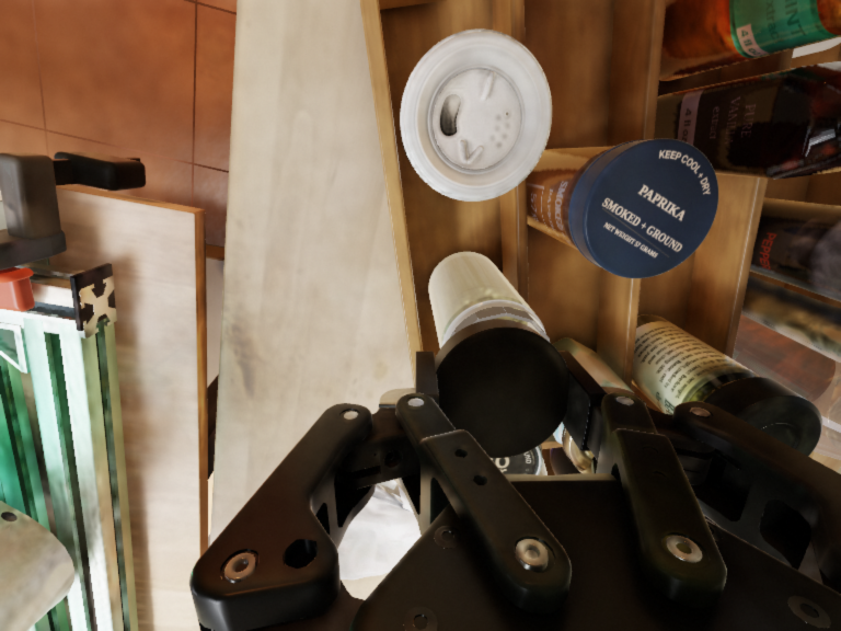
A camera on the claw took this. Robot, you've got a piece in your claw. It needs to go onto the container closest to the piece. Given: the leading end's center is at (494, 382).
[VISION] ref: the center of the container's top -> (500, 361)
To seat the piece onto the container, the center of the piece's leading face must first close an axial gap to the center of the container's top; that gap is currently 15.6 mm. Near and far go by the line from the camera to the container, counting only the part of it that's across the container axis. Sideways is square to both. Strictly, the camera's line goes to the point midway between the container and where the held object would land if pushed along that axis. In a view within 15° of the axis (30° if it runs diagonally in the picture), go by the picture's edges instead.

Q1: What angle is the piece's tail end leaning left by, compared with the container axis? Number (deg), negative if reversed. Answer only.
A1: -3

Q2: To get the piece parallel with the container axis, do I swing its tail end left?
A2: yes

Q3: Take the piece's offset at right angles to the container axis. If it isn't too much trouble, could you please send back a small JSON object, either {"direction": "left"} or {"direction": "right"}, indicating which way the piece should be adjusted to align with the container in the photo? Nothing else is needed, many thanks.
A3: {"direction": "right"}

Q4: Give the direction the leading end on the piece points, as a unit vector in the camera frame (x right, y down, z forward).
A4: [-0.04, -0.23, 0.97]

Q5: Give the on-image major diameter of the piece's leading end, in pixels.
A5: 132

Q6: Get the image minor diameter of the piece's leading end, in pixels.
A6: 121

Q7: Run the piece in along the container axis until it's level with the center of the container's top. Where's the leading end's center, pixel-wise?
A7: (486, 362)

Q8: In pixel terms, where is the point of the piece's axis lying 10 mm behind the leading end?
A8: (500, 393)

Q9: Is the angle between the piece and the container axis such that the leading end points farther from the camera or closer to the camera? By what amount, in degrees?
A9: 8° farther

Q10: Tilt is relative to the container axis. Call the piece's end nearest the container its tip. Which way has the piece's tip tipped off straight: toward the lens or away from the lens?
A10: Away from the lens, by 8°.
